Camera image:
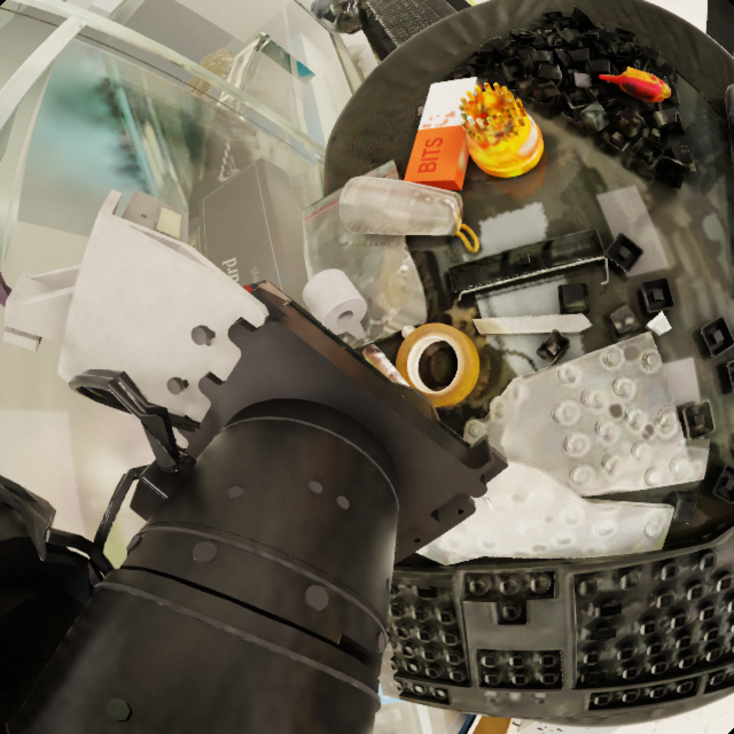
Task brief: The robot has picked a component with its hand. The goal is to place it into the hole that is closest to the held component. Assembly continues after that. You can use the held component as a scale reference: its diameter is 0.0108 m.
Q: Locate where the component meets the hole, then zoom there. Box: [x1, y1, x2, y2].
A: [290, 280, 410, 400]
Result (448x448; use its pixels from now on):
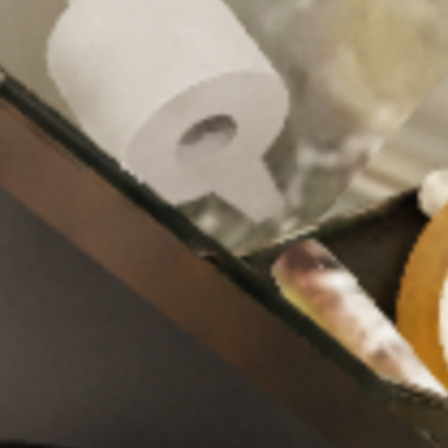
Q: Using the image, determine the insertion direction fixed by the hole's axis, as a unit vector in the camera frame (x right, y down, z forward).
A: [-0.50, -0.76, 0.41]
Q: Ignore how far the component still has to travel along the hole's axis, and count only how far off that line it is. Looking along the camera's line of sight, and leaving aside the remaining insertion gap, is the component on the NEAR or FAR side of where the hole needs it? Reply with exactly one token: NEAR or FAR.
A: FAR
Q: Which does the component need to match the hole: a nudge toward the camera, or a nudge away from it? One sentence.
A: It needs a nudge toward the camera.
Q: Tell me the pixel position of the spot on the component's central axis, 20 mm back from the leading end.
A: x=365, y=347
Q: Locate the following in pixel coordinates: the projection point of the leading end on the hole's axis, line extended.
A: x=278, y=246
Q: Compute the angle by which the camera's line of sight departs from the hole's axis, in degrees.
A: 57.4 deg
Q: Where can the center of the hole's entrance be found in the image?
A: x=205, y=140
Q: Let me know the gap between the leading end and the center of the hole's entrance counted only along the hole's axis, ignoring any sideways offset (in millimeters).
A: 24 mm
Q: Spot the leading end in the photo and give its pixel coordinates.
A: x=295, y=259
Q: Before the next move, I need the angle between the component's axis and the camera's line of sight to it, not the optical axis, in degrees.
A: 63.2 deg
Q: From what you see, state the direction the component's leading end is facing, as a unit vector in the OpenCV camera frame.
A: [-0.55, -0.72, 0.42]
